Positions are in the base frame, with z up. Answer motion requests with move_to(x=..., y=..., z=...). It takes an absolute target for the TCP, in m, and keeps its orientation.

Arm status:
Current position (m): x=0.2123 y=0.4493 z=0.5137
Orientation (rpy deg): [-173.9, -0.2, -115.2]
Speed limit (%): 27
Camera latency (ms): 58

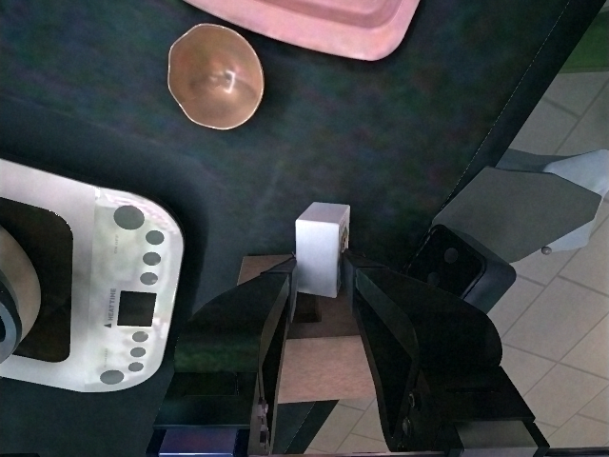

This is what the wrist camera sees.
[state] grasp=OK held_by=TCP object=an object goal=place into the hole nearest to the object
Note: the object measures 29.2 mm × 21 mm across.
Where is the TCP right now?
x=0.2123 y=0.4493 z=0.5137
